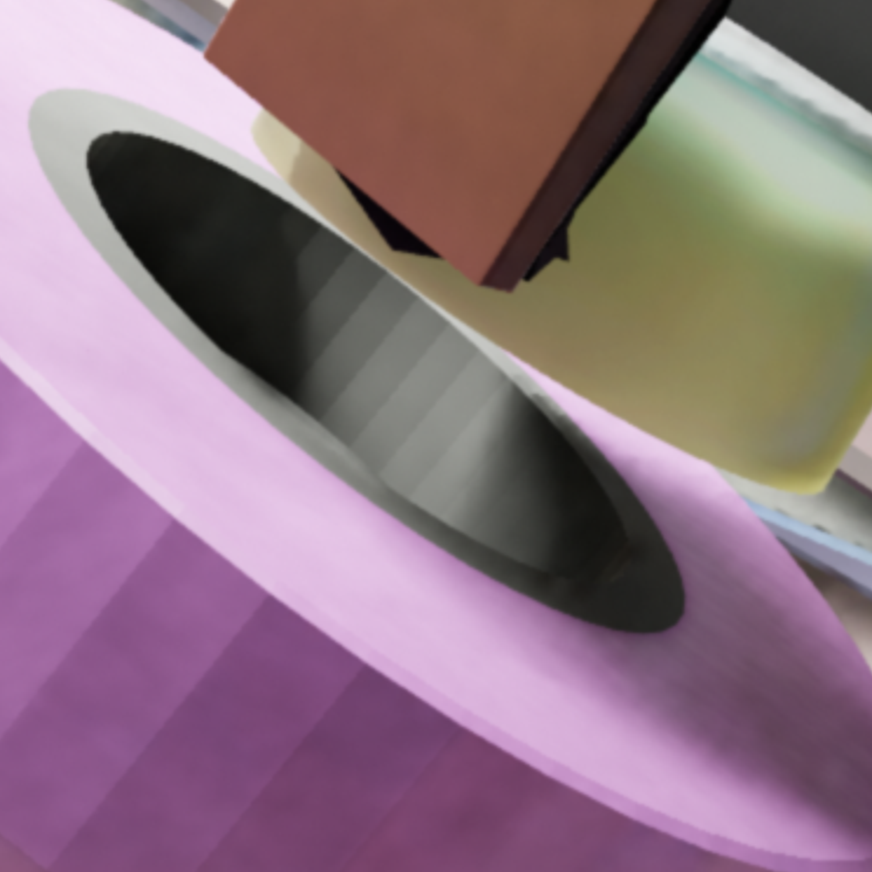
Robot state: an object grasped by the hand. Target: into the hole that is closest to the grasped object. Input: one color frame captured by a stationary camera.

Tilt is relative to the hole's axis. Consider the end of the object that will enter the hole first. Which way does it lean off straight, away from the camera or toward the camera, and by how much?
Toward the camera, 2°

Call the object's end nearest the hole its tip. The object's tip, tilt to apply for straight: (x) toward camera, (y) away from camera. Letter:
y

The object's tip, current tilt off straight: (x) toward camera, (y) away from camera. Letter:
x

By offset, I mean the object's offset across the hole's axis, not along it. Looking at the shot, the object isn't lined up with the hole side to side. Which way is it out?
Right

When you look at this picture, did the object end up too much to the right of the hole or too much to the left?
right

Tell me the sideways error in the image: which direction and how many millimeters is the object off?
Right, 7.8 mm

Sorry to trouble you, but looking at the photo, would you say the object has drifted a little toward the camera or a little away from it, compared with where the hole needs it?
toward

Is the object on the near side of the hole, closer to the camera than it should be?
Yes

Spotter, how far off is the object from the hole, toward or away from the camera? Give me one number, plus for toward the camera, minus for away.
+4.1 mm

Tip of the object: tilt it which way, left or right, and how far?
6° to the left
